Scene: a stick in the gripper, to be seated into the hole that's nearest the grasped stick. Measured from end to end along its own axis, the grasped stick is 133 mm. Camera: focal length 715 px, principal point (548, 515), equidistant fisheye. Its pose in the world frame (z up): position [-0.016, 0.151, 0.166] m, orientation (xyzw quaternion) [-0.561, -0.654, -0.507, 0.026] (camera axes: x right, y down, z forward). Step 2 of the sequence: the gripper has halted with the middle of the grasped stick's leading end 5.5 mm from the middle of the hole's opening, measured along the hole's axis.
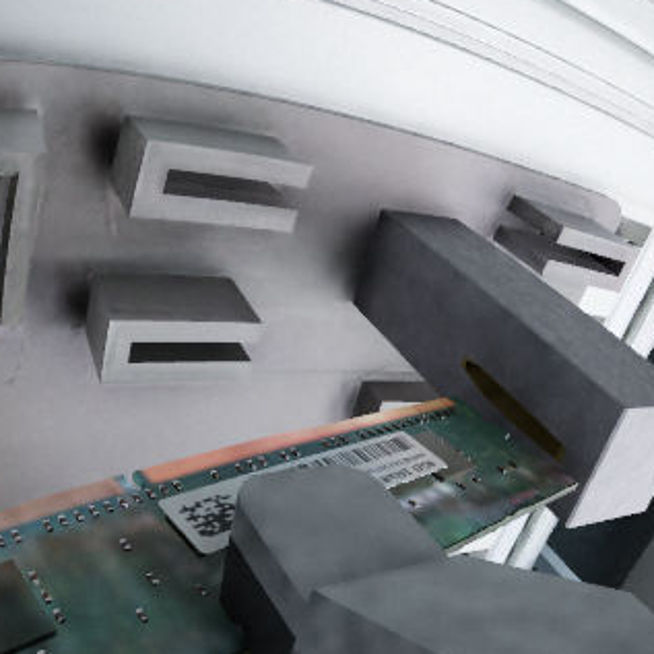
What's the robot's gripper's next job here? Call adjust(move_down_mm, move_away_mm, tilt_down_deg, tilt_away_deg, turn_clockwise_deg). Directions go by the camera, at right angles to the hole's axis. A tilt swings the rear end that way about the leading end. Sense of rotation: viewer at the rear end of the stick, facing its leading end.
adjust(-6.8, 6.8, -7, 16, 0)

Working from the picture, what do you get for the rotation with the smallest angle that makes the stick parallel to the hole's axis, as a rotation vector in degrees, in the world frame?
[17, 0, 4]

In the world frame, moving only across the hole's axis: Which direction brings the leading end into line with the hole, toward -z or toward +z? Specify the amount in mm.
9 mm -z

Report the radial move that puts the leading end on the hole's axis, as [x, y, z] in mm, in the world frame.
[-1.3, 0.0, -9.5]
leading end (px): (513, 440)
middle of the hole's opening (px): (508, 406)
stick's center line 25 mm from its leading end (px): (434, 466)
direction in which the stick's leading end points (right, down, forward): [0.48, -0.26, 0.84]
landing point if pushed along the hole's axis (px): (533, 438)
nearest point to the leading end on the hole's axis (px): (488, 407)
